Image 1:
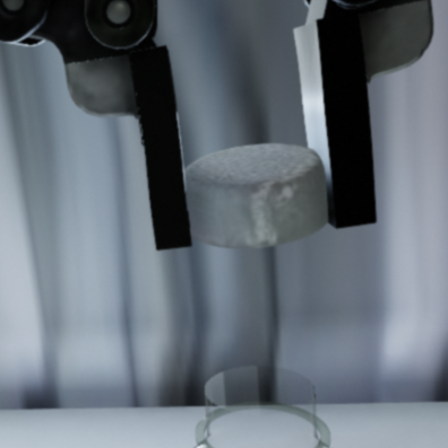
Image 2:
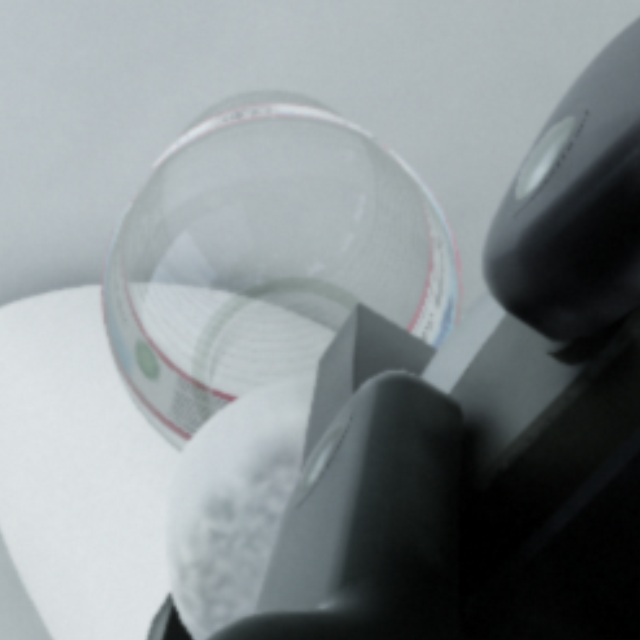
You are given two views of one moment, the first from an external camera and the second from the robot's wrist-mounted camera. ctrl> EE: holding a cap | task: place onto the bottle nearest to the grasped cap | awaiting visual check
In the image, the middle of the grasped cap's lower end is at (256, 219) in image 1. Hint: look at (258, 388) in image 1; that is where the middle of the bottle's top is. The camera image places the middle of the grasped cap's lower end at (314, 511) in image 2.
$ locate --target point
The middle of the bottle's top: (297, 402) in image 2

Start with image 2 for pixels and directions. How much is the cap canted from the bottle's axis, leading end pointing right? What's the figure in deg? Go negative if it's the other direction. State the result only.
-3.7

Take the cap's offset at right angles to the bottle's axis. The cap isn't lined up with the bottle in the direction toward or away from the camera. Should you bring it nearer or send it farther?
Farther

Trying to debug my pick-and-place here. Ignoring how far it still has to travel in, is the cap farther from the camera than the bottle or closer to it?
Closer

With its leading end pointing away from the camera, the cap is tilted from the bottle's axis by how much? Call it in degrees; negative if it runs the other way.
-6.6
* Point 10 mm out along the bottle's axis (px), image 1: (255, 345)
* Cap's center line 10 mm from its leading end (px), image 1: (251, 172)
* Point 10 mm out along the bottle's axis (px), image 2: (301, 430)
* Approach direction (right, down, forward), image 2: [-0.09, -0.38, 0.92]
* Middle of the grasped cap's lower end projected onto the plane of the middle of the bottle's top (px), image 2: (296, 387)
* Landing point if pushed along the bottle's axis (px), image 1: (265, 386)
